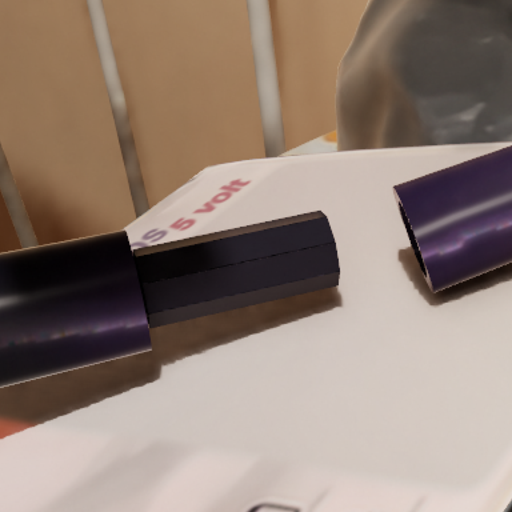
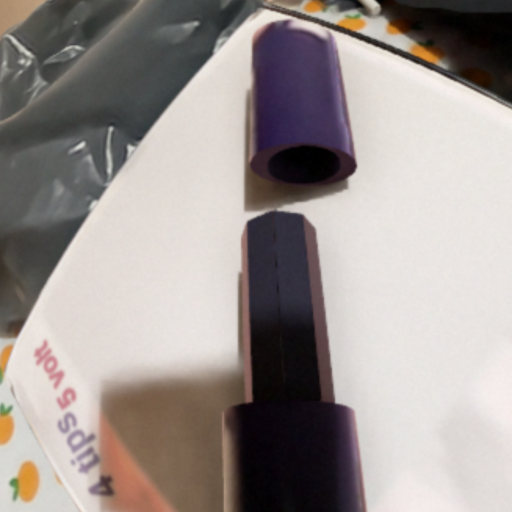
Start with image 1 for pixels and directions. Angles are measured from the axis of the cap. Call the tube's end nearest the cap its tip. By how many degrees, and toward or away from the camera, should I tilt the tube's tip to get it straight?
10 degrees, toward the camera.
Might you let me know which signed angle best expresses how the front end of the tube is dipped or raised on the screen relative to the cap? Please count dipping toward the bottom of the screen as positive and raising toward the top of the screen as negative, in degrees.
+8°
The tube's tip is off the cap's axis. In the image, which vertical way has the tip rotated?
Down
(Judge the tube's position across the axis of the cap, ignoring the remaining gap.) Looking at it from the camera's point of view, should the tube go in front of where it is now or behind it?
front
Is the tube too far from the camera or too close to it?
Too far from the camera, by 4 mm.
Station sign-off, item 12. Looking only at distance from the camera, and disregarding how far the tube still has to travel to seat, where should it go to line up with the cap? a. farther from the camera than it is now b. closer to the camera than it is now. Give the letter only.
b
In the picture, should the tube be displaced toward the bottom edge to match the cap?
Yes
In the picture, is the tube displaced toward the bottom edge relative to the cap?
No
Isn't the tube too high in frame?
Yes
